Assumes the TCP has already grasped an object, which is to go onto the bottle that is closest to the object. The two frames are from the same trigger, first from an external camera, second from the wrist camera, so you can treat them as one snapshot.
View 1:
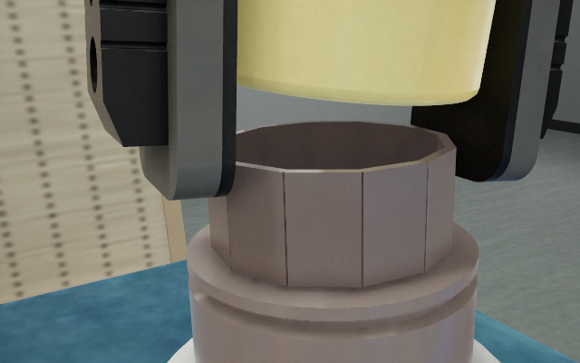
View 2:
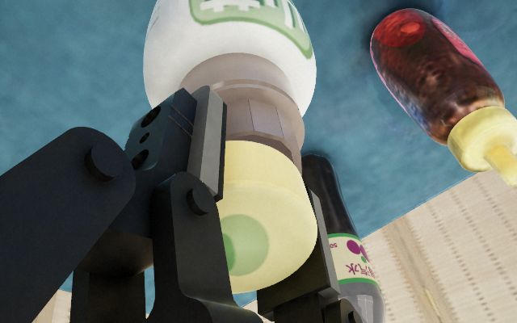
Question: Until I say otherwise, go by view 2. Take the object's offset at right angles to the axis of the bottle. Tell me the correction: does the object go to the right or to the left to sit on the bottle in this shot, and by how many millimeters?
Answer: To the right, 4.5 millimeters

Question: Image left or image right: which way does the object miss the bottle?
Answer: Image left

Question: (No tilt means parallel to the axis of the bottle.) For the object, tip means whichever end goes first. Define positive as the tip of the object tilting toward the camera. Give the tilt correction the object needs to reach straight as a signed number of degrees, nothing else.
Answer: 7

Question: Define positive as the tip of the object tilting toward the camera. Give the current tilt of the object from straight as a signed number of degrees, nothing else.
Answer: -7
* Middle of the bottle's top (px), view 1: (329, 141)
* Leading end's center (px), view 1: (333, 79)
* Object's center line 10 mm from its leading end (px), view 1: (341, 7)
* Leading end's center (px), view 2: (232, 197)
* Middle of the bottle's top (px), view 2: (245, 175)
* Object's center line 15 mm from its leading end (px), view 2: (237, 238)
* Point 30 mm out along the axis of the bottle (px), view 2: (258, 265)
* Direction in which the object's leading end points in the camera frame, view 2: [-0.13, -0.61, 0.79]
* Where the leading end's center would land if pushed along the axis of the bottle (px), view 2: (230, 176)
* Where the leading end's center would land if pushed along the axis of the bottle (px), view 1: (333, 135)

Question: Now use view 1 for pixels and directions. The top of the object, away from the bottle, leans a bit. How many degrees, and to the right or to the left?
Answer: 7° to the right

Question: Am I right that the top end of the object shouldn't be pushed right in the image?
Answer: Yes
